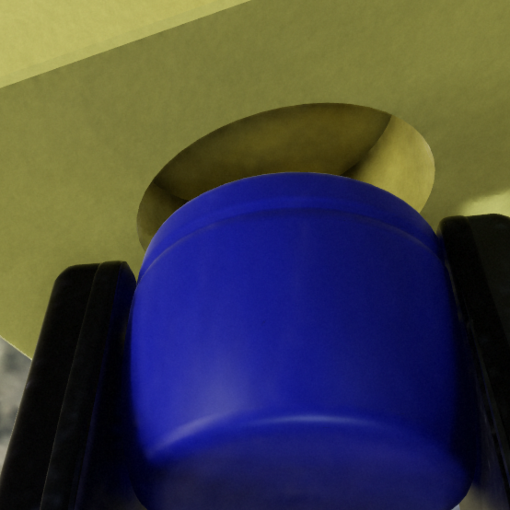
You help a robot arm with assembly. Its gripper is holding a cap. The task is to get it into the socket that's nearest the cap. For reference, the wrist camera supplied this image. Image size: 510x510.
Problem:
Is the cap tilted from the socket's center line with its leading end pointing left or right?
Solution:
right
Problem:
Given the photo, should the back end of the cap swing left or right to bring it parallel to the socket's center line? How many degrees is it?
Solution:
10° right
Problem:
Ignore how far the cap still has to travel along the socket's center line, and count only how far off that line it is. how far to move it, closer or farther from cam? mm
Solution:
farther, 4.3 mm
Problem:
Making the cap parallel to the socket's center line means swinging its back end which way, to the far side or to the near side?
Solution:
far side
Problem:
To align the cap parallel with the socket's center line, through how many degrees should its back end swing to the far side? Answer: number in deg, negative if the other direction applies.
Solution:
8
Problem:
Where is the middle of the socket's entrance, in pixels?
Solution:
[288, 211]
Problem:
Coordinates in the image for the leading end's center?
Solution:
[292, 266]
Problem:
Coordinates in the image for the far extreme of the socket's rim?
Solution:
[306, 282]
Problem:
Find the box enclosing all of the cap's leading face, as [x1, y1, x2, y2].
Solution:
[146, 162, 440, 343]
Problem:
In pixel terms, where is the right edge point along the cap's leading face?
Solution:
[440, 247]
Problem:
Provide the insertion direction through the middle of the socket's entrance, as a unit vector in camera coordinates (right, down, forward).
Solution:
[-0.19, -0.78, 0.59]
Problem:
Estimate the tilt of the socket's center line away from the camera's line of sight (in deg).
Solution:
55
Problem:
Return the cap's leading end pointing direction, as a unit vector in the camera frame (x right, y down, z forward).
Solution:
[0.00, -0.73, 0.68]
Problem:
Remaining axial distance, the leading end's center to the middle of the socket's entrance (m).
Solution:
0.0097 m
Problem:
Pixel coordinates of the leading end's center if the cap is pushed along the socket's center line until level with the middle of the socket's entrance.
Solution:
[272, 192]
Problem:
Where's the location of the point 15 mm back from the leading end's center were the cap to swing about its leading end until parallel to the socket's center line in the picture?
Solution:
[329, 405]
